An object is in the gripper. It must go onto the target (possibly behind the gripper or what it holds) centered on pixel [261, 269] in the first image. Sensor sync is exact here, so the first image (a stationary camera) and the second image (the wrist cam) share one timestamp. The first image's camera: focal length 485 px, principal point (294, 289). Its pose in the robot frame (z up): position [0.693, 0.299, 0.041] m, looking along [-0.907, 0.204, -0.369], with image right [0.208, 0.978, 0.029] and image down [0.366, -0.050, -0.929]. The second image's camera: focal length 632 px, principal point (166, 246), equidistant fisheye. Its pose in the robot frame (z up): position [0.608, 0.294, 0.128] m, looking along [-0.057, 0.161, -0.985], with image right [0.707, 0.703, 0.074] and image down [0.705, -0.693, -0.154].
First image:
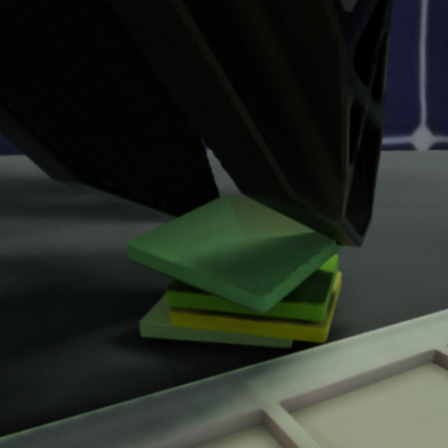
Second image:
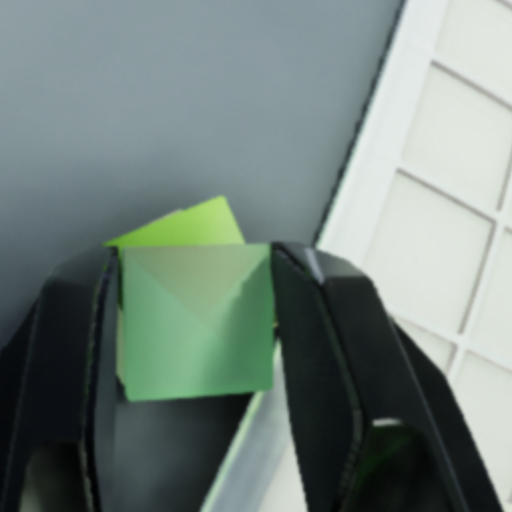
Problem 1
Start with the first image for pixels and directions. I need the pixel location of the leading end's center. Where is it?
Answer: (242, 251)
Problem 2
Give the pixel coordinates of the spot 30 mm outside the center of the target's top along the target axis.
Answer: (262, 95)
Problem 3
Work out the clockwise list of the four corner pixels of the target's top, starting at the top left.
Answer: (163, 288), (215, 243), (340, 253), (325, 303)
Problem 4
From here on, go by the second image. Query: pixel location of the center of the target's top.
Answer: (188, 284)
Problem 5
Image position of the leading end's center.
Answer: (197, 319)
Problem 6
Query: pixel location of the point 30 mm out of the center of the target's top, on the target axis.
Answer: (211, 264)
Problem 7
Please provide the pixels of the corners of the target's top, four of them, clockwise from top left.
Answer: (93, 246), (224, 193), (280, 321), (150, 379)
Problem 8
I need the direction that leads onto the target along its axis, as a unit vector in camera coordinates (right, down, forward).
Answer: [-0.07, 0.15, 0.99]
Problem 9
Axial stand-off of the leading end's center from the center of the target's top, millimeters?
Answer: 5.2 mm
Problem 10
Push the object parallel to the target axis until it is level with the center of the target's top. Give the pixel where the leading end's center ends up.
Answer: (193, 320)
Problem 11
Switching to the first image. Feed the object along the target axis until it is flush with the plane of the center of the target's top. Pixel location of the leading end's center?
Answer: (243, 280)
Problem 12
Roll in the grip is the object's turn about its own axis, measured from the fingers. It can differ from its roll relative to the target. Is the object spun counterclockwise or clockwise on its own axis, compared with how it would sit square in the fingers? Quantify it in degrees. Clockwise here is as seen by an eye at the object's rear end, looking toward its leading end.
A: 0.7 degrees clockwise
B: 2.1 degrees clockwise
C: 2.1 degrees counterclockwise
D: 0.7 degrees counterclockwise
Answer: C
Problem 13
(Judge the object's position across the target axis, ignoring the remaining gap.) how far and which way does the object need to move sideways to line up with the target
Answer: 3.4 mm right
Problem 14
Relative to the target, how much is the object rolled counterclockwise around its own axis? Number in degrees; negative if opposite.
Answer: -20.8
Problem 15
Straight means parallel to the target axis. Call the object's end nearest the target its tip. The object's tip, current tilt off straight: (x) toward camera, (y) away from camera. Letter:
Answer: y
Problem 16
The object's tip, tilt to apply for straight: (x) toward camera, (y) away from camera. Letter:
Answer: x
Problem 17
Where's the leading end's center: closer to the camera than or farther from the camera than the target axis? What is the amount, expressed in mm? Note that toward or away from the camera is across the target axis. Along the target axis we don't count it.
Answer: 6.0 mm closer
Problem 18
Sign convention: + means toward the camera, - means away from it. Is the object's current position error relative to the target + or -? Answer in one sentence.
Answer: The error is +.
